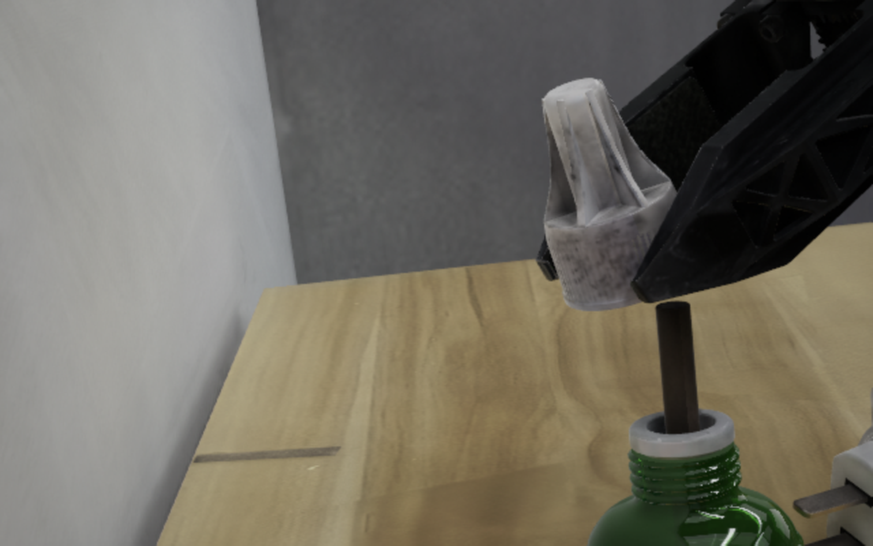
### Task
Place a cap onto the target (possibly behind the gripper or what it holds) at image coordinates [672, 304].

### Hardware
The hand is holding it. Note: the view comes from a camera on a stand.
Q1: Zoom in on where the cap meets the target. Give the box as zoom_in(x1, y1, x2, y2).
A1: zoom_in(460, 90, 730, 360)
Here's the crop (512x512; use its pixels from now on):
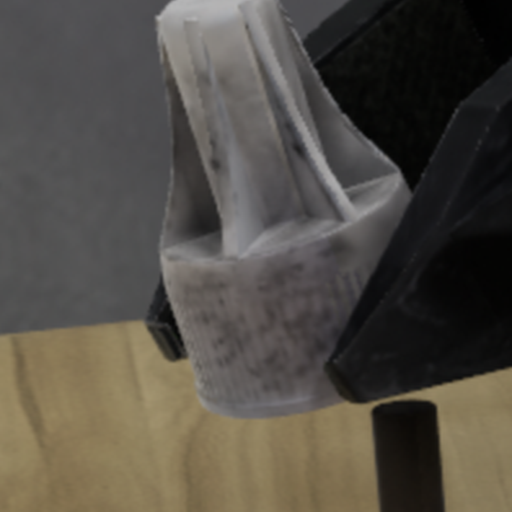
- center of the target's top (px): [403, 406]
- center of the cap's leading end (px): [327, 359]
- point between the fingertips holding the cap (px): [267, 379]
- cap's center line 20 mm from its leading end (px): [271, 184]
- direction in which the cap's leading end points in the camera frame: [0.32, 0.90, 0.30]
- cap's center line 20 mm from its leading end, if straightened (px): [309, 171]
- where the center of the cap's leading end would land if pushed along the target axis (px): [332, 418]
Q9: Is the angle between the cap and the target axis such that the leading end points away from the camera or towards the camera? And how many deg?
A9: 7° away
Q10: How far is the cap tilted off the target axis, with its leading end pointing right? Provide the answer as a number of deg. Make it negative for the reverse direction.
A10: 12
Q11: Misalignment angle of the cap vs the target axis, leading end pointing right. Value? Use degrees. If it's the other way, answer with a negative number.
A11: 12
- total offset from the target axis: 8 mm
